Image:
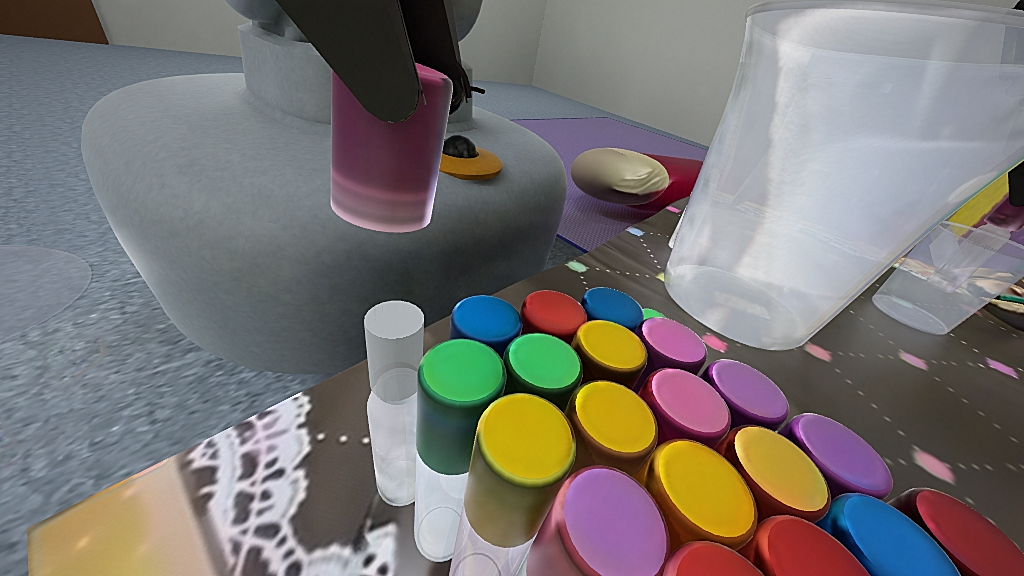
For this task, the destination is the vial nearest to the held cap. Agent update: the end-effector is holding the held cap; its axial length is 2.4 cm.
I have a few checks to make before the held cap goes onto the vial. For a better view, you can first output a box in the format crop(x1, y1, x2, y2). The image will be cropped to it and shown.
crop(200, 60, 530, 390)
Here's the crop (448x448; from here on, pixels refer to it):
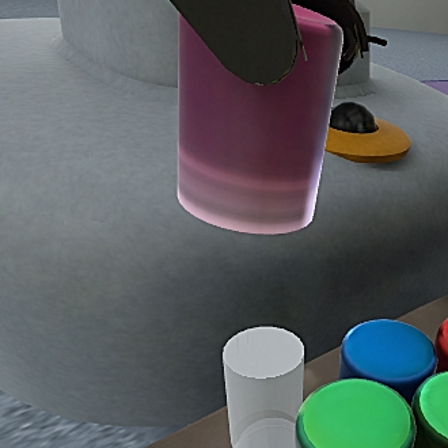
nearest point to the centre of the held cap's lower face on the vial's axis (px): [260, 206]
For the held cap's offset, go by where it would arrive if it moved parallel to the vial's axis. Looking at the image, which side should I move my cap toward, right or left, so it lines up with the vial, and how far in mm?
Right, 1.5 mm
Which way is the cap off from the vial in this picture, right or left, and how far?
Left, 1.5 mm
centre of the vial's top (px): [264, 351]
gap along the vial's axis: 25.4 mm
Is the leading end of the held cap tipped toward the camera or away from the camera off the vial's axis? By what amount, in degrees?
0.0°
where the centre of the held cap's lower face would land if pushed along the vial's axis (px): [255, 347]
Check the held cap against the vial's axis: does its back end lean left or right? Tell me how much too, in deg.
6.8° right
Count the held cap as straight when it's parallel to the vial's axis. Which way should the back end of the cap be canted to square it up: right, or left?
It should be canted left.
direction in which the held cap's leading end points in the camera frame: [-0.28, 0.80, 0.54]
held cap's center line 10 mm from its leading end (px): [255, 128]
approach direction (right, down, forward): [-0.17, 0.80, 0.58]
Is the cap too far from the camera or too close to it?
Too far from the camera, by 0.9 mm.
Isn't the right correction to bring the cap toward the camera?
Yes
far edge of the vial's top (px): [263, 326]
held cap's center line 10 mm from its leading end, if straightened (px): [245, 126]
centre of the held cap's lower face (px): [248, 203]
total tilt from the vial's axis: 6.8°
